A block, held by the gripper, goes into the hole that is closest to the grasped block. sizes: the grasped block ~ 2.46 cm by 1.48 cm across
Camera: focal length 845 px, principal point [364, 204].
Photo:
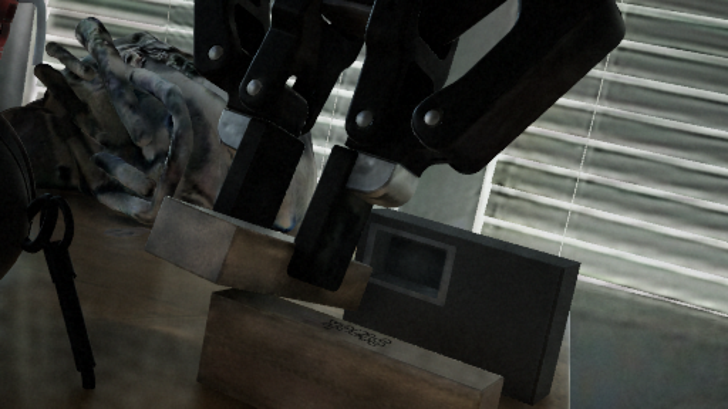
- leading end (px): [333, 276]
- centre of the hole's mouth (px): [406, 263]
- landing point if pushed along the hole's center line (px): [352, 272]

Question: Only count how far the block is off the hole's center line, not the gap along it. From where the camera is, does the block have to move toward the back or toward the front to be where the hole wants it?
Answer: front

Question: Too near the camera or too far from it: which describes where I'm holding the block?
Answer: Too far from it.

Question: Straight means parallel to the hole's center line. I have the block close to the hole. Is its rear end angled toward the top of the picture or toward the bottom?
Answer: Top

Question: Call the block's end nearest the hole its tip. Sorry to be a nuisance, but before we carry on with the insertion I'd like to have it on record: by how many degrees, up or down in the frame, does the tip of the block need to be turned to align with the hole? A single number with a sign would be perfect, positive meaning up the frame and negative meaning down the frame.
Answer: +12.0°

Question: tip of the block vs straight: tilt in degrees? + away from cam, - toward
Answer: +6.9°

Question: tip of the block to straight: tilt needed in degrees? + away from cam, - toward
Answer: -6.9°

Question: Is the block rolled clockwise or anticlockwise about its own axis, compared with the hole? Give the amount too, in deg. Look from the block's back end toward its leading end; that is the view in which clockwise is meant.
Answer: clockwise, 3.7°

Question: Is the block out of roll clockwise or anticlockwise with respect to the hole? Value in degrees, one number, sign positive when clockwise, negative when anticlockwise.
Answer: +3.7
